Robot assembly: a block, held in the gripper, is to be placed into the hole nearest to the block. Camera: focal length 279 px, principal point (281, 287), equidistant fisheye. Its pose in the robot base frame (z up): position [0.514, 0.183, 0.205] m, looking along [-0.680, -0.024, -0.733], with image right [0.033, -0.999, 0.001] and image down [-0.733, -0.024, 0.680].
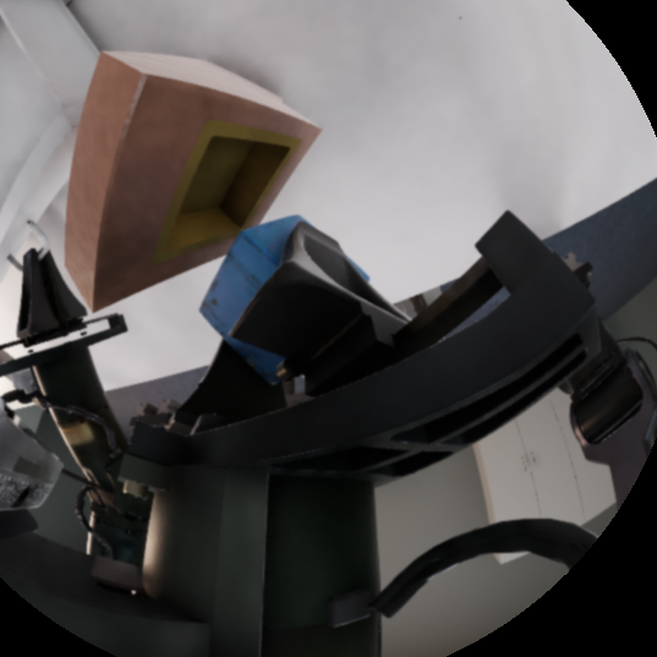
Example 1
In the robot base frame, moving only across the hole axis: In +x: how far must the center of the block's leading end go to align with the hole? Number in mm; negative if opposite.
24.5
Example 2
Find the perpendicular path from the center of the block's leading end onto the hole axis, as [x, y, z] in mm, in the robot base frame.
[24.5, -7.1, 8.0]
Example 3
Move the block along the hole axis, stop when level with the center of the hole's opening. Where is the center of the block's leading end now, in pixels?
(222, 232)
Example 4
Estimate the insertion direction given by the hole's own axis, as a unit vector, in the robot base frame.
[0.39, 0.72, -0.57]
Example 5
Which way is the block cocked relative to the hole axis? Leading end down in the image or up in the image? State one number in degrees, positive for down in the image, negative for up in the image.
1.3
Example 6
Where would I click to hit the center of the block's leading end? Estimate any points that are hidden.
(249, 259)
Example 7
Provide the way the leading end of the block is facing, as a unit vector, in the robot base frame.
[0.38, 0.74, -0.56]
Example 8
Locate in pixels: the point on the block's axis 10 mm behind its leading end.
(264, 272)
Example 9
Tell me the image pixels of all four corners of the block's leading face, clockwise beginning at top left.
(239, 229), (298, 212), (255, 277), (196, 311)
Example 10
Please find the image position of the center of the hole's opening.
(230, 194)
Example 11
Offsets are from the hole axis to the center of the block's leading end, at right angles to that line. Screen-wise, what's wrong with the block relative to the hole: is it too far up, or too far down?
It's too far down on the screen.
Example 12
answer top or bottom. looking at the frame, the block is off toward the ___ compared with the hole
bottom
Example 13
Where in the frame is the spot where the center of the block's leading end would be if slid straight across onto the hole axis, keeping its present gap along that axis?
(262, 223)
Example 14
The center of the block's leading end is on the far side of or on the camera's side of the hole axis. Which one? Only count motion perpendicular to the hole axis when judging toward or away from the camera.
far side
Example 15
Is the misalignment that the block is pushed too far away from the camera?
Yes
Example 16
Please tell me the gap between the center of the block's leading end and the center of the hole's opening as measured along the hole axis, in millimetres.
20.1 mm
